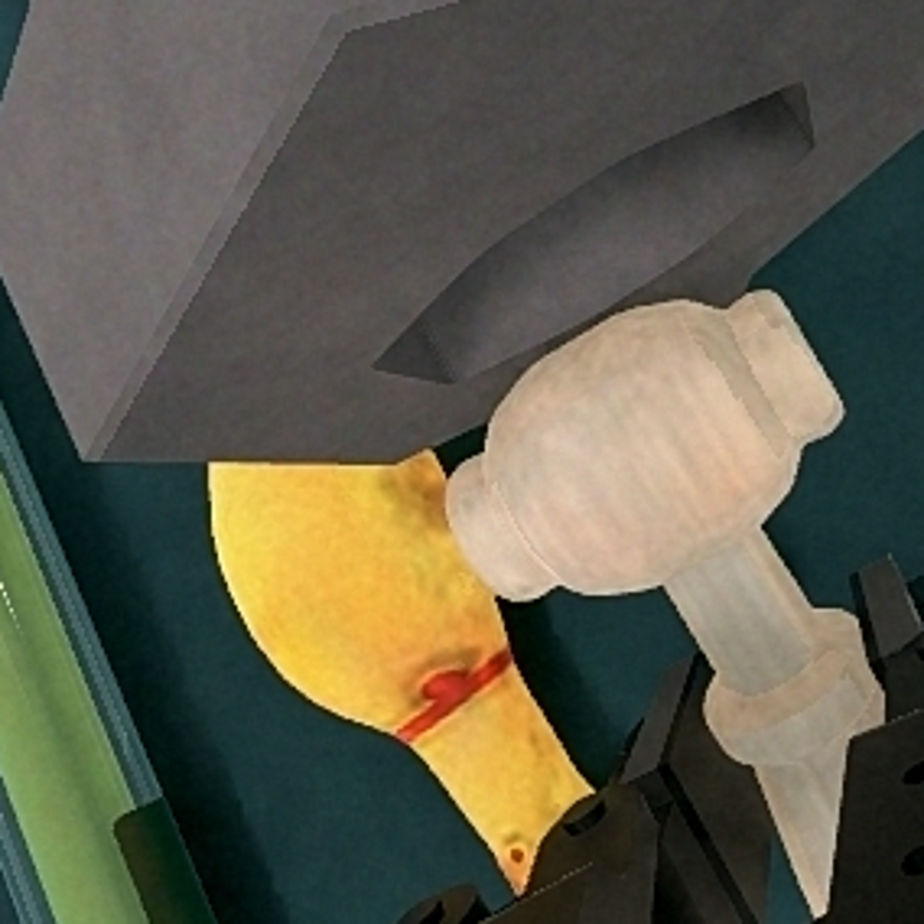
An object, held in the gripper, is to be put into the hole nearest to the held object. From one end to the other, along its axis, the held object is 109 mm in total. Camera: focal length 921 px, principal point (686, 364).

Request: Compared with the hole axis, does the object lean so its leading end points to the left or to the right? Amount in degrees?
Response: Left, 1.0°

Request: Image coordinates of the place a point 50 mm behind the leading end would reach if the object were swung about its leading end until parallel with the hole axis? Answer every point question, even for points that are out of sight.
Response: (798, 721)

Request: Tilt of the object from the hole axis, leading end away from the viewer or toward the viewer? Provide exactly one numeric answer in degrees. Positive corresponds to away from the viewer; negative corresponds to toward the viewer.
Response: -21.4

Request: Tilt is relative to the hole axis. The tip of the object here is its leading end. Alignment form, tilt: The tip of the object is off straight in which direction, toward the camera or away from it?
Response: The tip is off straight by 21.4° toward the camera.

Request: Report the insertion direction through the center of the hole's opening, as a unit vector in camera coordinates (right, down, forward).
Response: [-0.51, -0.84, 0.20]

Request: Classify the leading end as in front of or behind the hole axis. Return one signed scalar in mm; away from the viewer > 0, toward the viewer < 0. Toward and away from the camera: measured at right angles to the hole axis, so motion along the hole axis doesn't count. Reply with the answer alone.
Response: +12.8

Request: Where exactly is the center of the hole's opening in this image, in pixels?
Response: (606, 251)

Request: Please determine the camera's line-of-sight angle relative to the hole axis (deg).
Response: 70.1°

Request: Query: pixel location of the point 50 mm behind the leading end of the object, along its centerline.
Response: (781, 667)

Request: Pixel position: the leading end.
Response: (576, 338)

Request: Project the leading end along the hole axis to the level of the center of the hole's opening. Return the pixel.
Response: (564, 318)

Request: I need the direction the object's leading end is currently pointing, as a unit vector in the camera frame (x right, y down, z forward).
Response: [-0.51, -0.84, -0.17]
